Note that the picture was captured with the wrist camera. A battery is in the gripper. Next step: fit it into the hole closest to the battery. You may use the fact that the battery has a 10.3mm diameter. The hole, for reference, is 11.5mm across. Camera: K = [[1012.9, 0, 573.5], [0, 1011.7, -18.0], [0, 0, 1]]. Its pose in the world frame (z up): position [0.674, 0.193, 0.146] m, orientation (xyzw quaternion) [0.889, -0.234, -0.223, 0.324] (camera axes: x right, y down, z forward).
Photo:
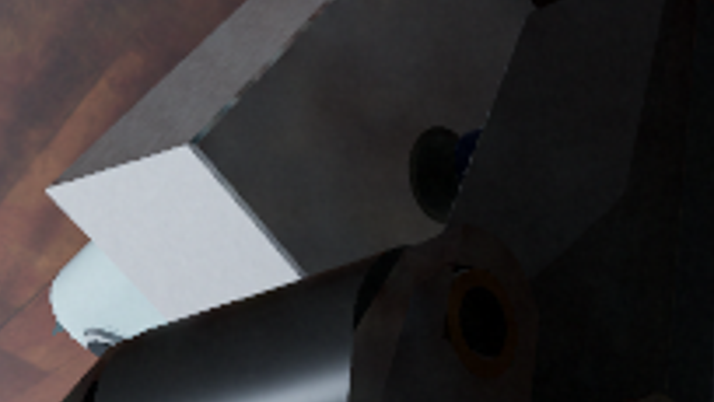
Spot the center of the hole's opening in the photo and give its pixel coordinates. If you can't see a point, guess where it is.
(444, 175)

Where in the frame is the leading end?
(469, 170)

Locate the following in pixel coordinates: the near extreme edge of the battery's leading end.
(447, 175)

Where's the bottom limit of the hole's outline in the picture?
(452, 214)

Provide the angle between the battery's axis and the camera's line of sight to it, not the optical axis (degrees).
52°

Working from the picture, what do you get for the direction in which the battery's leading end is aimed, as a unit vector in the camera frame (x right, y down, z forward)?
[-0.81, 0.35, 0.48]

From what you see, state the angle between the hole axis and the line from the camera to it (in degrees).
47°

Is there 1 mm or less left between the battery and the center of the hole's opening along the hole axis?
no

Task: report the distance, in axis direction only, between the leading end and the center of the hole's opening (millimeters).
7 mm

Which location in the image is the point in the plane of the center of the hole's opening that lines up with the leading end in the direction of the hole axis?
(433, 178)

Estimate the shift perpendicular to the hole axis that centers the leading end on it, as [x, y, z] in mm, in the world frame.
[0.0, -1.5, -1.7]

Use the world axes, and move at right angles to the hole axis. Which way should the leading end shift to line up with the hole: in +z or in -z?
-z

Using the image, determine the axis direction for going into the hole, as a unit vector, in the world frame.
[-1.00, 0.00, 0.00]

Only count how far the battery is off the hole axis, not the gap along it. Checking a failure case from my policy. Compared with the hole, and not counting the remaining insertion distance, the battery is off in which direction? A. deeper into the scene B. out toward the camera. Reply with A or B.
B

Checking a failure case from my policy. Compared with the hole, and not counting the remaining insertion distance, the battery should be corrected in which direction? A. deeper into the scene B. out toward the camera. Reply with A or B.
A

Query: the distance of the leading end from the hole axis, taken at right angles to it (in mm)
2 mm
